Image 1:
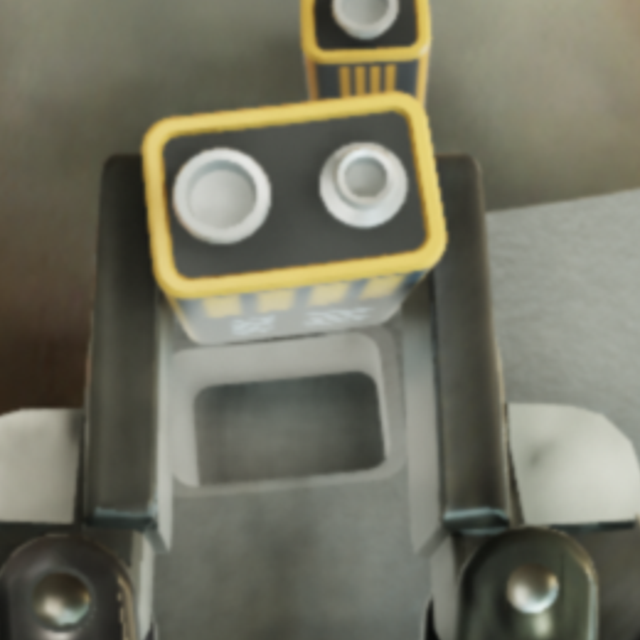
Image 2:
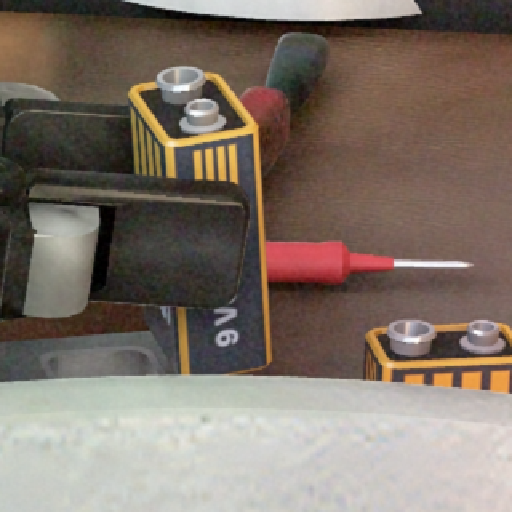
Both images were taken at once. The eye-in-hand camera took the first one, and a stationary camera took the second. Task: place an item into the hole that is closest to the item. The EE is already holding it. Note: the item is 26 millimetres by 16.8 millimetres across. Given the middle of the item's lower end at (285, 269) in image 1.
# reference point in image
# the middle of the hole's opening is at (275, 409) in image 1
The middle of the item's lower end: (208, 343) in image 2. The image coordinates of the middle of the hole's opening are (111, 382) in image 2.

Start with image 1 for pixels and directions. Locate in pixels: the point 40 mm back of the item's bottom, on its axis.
(292, 203)

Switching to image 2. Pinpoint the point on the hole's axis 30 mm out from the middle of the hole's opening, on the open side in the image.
(114, 221)

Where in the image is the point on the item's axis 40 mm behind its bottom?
(193, 133)

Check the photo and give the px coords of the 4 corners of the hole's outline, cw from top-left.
(44, 356), (142, 349), (180, 410), (78, 418)

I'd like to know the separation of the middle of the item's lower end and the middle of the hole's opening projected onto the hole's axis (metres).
0.0075 m

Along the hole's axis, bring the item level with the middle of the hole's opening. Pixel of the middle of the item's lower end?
(206, 382)

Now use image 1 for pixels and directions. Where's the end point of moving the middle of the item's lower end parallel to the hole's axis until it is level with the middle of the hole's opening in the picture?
(288, 283)

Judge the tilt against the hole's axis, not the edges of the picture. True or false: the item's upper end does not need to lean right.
true

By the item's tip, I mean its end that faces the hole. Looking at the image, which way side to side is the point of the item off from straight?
Left

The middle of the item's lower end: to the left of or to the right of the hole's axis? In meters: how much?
right, 0.0017 m

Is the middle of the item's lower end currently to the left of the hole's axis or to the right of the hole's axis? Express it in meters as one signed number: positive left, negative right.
-0.0017

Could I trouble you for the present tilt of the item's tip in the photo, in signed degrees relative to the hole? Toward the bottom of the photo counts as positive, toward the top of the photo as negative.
-6°

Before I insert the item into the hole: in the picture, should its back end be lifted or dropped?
Lifted

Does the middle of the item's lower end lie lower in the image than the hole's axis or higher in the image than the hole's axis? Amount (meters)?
higher, 0.0165 m

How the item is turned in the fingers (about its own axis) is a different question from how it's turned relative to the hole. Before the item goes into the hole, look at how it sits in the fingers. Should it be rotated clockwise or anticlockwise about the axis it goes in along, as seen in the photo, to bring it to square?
It should be rotated clockwise.

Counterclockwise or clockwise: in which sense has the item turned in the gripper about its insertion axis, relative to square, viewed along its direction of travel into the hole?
Counterclockwise

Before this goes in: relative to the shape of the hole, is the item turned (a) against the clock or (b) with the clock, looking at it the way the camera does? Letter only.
a

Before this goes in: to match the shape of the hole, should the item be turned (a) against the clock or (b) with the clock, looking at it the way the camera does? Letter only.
b
